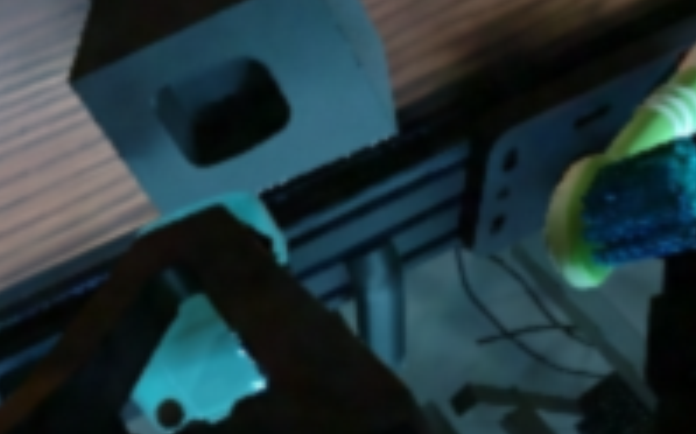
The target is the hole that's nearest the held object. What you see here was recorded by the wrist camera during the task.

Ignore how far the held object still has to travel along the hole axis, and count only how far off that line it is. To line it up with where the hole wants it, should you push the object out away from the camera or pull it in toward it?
Pull in
